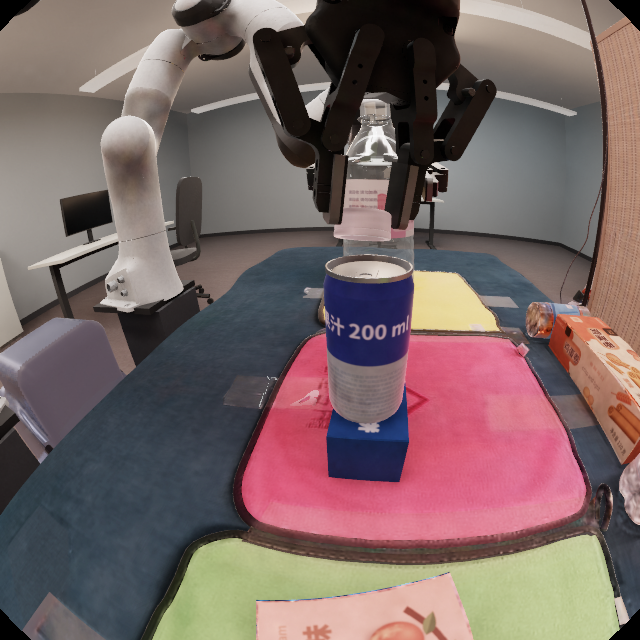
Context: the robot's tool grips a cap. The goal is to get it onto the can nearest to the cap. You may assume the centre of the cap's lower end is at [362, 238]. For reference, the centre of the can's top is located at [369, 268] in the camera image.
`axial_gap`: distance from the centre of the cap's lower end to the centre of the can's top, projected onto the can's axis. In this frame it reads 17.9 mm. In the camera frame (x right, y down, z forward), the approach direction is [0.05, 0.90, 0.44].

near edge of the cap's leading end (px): [362, 235]
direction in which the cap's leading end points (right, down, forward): [-0.05, 0.98, 0.18]
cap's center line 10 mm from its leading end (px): [363, 221]
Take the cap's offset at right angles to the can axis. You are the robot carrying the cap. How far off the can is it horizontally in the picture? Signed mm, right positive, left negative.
-3.9 mm
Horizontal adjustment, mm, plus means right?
3.9 mm
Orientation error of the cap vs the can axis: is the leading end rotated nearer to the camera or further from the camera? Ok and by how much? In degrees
nearer, 16 degrees
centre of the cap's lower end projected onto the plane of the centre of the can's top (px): [362, 268]
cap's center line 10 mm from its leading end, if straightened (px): [362, 220]
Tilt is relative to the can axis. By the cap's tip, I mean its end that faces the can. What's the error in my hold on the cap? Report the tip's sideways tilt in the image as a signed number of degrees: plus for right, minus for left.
-3°
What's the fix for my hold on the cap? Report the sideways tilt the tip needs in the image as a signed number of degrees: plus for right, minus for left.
3°
